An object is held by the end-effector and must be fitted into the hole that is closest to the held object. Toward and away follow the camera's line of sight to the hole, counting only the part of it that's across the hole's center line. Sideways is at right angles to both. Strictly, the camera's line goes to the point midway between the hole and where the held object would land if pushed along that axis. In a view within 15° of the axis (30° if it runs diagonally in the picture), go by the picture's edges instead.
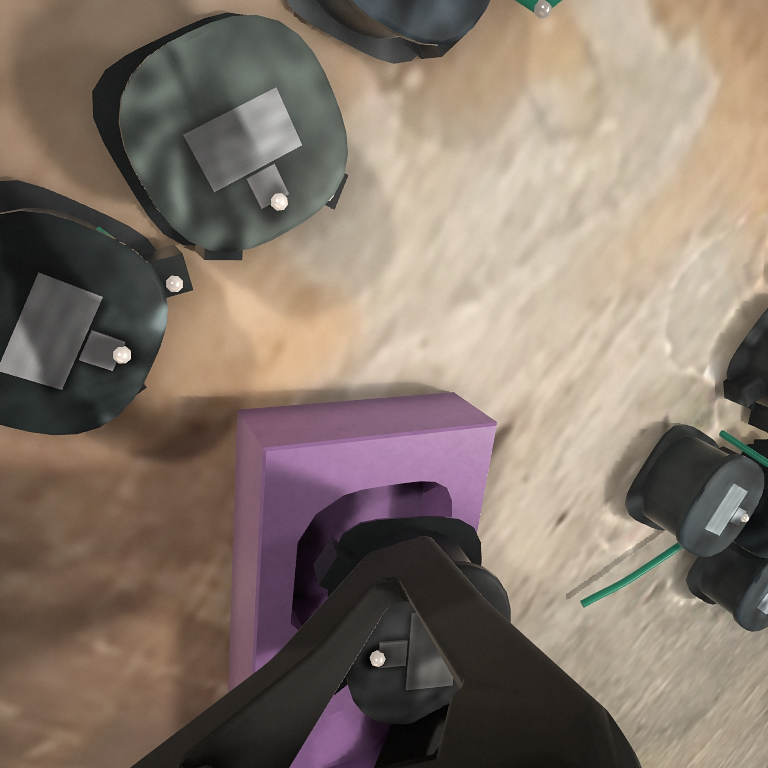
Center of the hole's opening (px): (375,557)
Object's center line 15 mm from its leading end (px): (414,631)
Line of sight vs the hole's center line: 44°
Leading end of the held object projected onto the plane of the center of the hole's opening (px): (380,570)
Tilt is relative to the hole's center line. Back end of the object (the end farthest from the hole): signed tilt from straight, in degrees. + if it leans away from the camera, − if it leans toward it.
-14°
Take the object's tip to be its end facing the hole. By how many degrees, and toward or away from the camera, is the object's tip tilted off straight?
14 degrees, away from the camera.
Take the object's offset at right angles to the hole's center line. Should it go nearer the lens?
Yes
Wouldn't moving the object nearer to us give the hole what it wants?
Yes
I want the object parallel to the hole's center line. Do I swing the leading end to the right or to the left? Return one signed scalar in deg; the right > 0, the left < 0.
-7
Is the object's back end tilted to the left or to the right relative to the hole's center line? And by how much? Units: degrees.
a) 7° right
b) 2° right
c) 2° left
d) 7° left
d
